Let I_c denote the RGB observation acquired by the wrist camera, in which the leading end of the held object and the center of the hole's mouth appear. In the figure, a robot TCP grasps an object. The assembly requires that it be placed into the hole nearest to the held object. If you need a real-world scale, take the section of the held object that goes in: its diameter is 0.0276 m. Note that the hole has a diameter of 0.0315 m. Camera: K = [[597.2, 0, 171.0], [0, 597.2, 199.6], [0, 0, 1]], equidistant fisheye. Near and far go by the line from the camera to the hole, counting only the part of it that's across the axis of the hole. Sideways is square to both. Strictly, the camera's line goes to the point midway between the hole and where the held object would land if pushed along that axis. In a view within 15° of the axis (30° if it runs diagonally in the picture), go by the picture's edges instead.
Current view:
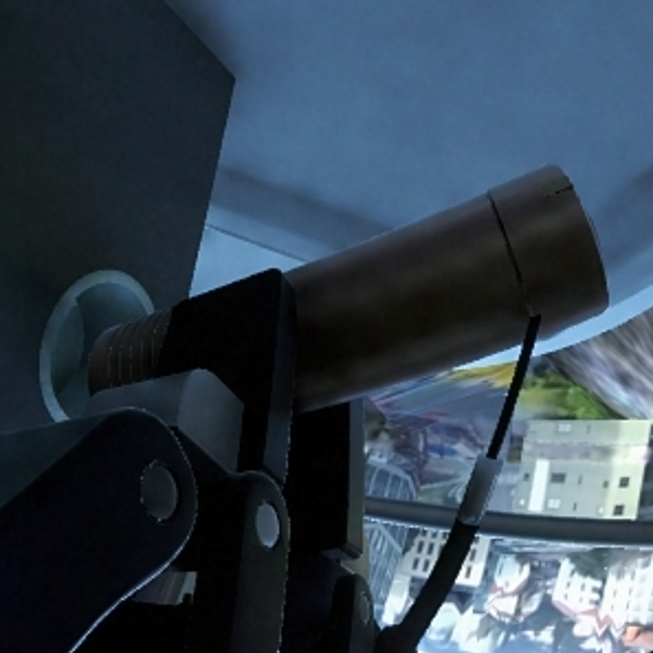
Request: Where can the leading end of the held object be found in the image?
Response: (130, 390)

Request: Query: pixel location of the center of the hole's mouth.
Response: (105, 356)

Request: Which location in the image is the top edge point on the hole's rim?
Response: (121, 284)

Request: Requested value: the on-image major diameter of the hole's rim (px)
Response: 147 px

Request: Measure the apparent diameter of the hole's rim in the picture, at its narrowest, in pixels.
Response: 101 px

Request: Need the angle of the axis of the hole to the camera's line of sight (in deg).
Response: 48°

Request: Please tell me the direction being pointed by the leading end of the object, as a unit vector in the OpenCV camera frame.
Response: [-0.81, 0.38, 0.46]

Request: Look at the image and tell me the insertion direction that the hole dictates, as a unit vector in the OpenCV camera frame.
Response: [-0.80, 0.03, 0.60]

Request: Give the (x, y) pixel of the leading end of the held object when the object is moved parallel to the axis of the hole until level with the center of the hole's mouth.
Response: (112, 385)

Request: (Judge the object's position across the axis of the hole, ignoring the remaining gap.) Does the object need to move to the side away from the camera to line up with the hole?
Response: No

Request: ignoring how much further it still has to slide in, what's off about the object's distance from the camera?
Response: it's too far
